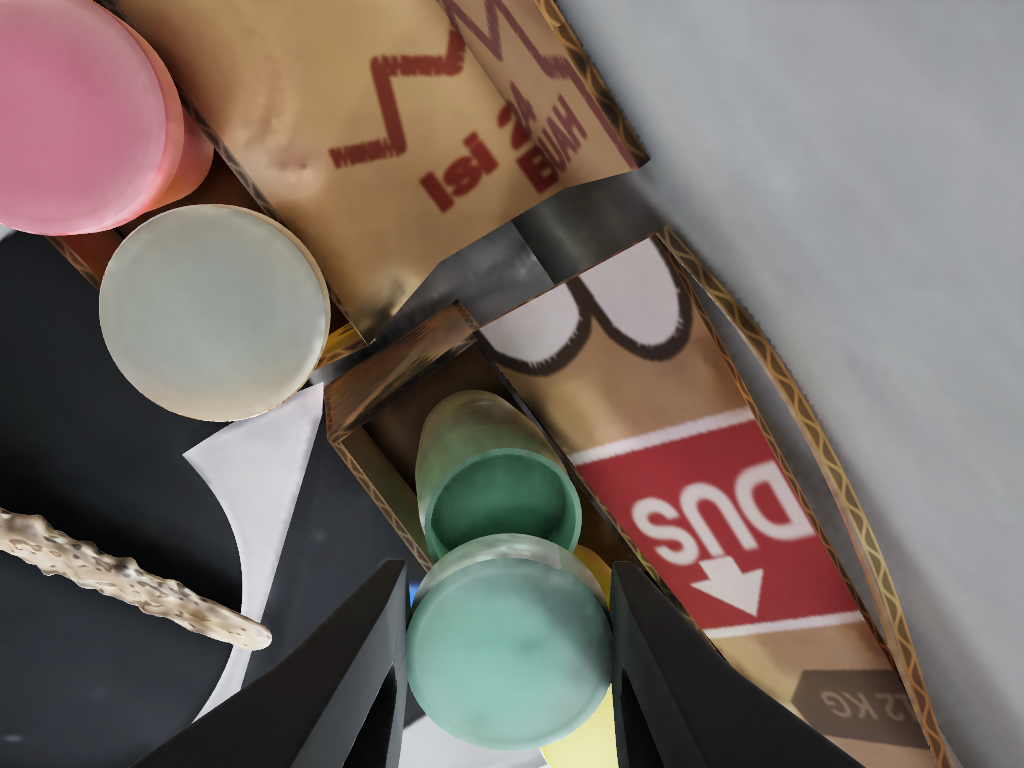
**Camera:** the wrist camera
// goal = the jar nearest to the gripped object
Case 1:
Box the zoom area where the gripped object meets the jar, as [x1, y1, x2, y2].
[270, 298, 740, 768]
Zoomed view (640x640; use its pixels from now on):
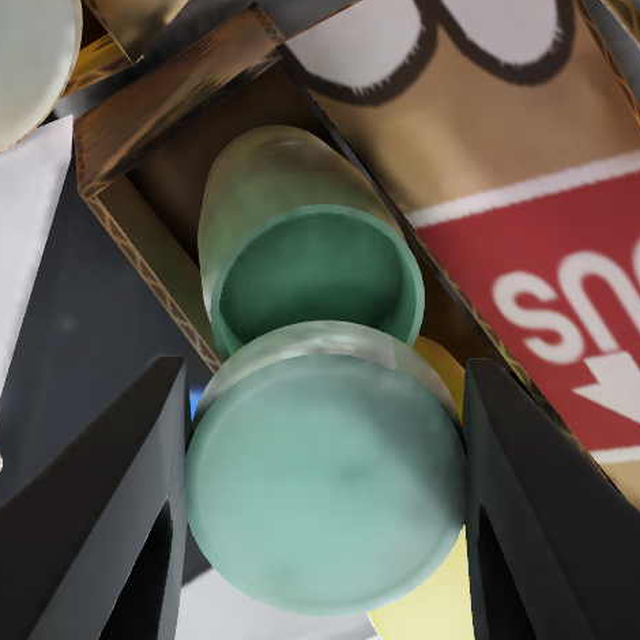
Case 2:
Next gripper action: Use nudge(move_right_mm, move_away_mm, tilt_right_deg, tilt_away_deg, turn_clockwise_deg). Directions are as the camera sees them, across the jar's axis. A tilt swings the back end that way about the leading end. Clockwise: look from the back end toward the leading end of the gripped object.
nudge(4.3, -13.1, 8, 5, 0)
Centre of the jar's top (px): [319, 308]
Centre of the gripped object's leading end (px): [326, 448]
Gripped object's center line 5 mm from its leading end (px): [326, 470]
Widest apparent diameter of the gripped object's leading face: 272 px
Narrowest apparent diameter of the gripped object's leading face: 250 px
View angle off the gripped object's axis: 28 degrees
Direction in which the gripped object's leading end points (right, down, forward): [0.00, -0.19, 0.98]
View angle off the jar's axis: 24 degrees
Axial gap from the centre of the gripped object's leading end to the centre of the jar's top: 7.3 mm
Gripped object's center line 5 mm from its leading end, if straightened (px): [333, 472]
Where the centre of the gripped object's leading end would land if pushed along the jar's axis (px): [316, 416]
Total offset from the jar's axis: 13.8 mm
